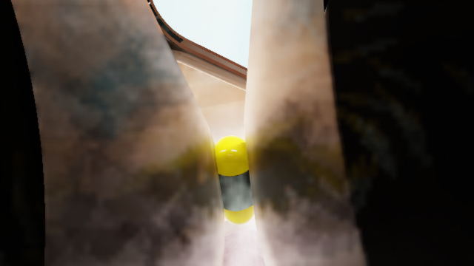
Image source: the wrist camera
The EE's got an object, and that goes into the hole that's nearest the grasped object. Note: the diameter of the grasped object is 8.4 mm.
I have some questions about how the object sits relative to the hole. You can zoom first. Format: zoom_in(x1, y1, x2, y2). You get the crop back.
zoom_in(130, 46, 350, 266)
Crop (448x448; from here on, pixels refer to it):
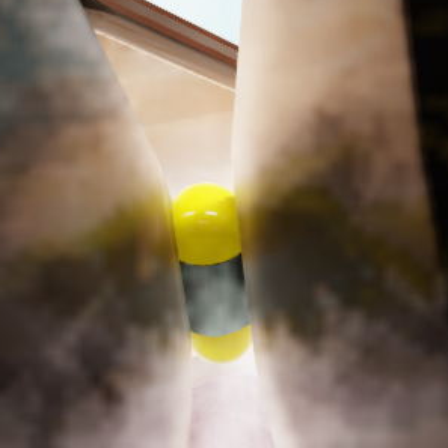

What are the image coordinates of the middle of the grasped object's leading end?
(224, 355)

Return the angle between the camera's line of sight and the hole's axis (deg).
44

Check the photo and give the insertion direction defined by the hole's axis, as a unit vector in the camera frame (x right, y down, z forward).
[0.10, 0.86, 0.50]

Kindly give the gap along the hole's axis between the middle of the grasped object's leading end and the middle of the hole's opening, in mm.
6.1

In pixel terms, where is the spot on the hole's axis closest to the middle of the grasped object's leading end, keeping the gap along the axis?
(229, 375)

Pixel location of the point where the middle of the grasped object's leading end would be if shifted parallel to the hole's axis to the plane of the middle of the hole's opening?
(229, 395)

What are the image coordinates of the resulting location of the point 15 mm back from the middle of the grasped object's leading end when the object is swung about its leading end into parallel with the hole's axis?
(210, 245)

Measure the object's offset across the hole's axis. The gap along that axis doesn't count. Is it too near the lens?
No

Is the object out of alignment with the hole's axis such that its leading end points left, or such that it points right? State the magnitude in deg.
1° right
